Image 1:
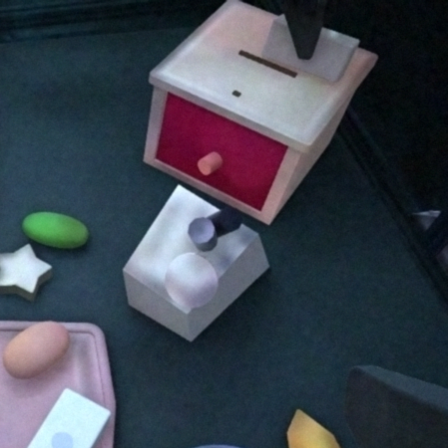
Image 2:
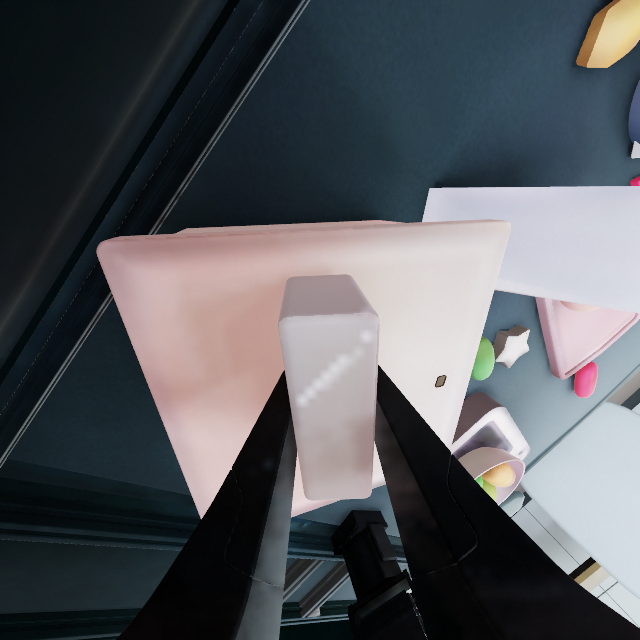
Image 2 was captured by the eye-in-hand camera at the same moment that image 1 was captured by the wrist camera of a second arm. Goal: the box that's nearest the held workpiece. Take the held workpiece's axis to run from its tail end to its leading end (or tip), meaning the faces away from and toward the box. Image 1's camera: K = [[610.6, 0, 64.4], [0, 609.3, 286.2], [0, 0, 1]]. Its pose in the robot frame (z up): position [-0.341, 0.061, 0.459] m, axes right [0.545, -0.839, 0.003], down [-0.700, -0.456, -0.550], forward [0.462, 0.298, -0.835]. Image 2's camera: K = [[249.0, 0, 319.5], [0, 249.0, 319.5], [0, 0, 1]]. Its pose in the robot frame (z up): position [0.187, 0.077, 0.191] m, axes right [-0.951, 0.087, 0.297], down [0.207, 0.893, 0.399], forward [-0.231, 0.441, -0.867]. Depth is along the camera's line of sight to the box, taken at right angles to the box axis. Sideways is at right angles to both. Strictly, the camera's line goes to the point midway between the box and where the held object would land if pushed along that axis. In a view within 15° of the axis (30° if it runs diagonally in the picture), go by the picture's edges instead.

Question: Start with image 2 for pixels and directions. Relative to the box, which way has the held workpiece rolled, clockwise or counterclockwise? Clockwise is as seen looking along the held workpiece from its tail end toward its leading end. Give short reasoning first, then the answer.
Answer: Across its leading end, its midline runs from (295, 363) to (354, 359)
Matched to the box, that would run from (295, 362) to (354, 360)
So it's rolled about 2° counterclockwise
Answer: Counterclockwise
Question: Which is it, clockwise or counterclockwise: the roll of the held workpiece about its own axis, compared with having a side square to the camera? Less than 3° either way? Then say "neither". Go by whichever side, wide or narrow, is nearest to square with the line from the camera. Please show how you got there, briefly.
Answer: Across its leading end, its midline runs from (295, 363) to (354, 359)
Square to the camera, that would run from (295, 364) to (354, 358)
So it's rolled about 2° clockwise
Answer: neither
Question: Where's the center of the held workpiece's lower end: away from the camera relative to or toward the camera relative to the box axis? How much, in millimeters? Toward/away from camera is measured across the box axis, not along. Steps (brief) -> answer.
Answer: Image 2: leading end at (325, 361), box at (348, 401)
Image 1: leading end at (301, 65), box at (265, 64)
Let g be the gap along the axis, d the offset away from image 2's camera, and s the offset to the right in image 2
s ≈ 0.1 mm
In image 2 it looks -17.5 mm out along the axis: 0.75 g + 0.66 d = -17.5
In image 1 it looks 30.4 mm across the axis (right is positive): -0.99 d + 0.14 s = 30.4
Solving: g = 3.7 mm, d = -30.7 mm
Answer: Toward, 30.7 mm
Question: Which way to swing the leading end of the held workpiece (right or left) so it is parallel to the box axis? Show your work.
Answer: Leading end at (325, 361)
30 mm back along its center line: (330, 422)
If it were straight, that would be at (357, 416)
The difference has a component of 25.5 px left
At about 3.42 px/mm, that's 25.5 / 3.42 = 7.5 mm
Its tail end leans asin(7.5 / 30) = 14° that way, so its leading end points right
Answer: Left
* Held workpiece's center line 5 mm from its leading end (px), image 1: (303, 60)
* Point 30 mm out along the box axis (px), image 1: (275, 34)
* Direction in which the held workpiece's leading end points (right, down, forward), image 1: [-0.14, 0.72, 0.68]
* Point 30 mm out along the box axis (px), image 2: (380, 457)
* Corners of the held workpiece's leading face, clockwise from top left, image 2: (284, 276), (355, 271), (354, 422), (303, 426)
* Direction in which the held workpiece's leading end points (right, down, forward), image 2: [-0.04, -0.44, 0.90]
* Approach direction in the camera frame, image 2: [-0.30, -0.40, 0.87]
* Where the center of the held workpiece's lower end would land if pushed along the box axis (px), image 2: (322, 356)
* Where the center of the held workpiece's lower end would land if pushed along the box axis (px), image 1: (300, 69)
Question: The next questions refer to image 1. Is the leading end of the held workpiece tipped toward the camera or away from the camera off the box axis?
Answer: Toward
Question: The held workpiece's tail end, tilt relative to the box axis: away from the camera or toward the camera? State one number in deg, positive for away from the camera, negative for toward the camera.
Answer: 15
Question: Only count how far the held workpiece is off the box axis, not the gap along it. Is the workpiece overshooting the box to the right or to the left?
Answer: right
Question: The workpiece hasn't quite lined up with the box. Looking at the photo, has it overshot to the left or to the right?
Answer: It has overshot to the right.
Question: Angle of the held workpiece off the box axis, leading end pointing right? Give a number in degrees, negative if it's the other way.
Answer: -2
